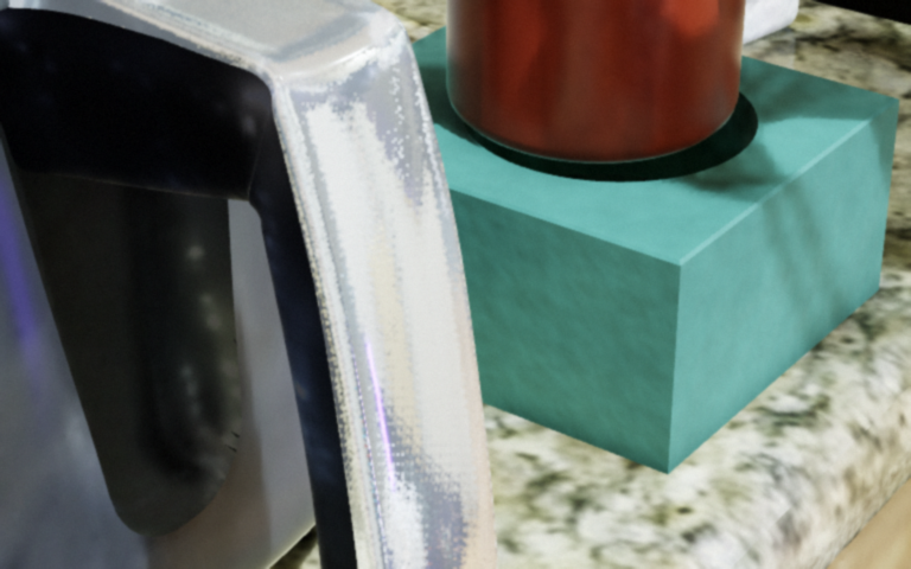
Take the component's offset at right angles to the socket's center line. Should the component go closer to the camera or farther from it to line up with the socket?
Closer
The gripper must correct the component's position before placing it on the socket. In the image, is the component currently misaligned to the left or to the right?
To the left
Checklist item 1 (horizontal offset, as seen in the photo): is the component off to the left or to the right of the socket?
Left
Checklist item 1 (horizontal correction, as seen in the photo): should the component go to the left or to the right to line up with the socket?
Right
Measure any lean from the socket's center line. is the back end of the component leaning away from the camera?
no
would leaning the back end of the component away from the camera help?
yes
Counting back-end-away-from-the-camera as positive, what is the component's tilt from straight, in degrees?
-1.6 degrees
